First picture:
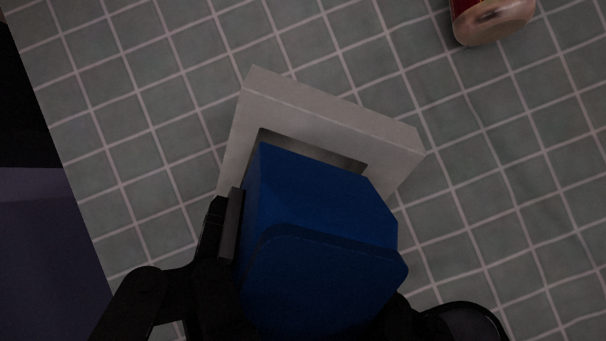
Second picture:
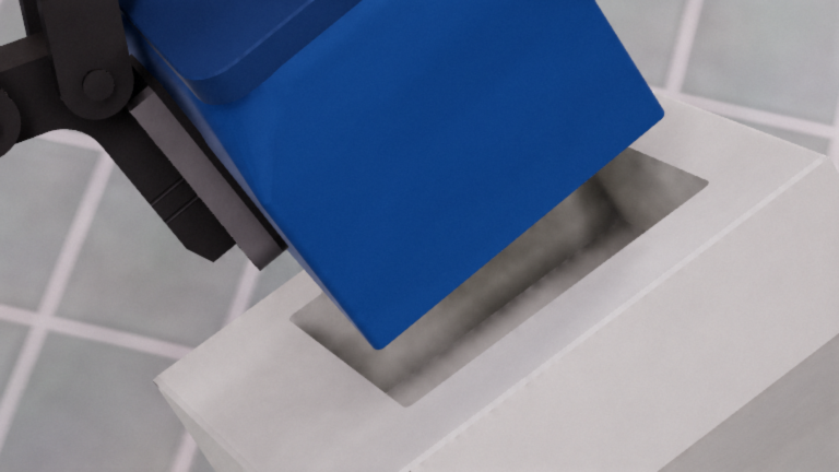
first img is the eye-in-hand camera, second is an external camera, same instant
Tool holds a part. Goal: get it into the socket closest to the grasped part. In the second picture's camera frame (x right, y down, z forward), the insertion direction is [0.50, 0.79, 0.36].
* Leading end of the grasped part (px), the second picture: (440, 152)
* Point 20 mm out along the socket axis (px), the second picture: (433, 163)
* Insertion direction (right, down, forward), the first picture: [0.06, -0.67, 0.74]

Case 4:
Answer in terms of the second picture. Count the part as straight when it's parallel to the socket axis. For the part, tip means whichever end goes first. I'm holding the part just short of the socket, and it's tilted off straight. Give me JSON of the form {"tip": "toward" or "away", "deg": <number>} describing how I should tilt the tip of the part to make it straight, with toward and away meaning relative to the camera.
{"tip": "toward", "deg": 18}

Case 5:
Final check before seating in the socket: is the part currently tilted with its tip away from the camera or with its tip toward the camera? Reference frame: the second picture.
It is tilted with its tip 18° away from the camera.

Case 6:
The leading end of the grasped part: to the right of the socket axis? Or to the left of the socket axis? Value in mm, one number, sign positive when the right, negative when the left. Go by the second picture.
2.1

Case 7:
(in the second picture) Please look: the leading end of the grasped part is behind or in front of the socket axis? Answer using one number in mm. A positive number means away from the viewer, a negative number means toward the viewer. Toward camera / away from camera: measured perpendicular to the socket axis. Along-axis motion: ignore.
-4.1

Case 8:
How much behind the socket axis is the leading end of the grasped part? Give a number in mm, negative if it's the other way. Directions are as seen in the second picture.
-4.1
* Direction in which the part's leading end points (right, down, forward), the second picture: [0.46, 0.63, 0.63]
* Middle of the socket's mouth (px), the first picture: (296, 184)
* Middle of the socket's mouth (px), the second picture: (489, 253)

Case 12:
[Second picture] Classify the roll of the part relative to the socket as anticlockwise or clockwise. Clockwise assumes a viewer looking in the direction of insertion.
Clockwise
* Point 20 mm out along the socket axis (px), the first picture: (293, 209)
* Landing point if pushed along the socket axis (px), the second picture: (504, 255)
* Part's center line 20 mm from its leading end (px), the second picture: (386, 76)
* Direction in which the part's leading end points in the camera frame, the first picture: [-0.15, -0.48, 0.86]
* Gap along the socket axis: 22.5 mm
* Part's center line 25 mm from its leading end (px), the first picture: (300, 238)
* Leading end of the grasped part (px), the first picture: (294, 207)
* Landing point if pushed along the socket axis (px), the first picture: (297, 179)
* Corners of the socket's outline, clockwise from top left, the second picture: (287, 318), (561, 118), (711, 182), (406, 409)
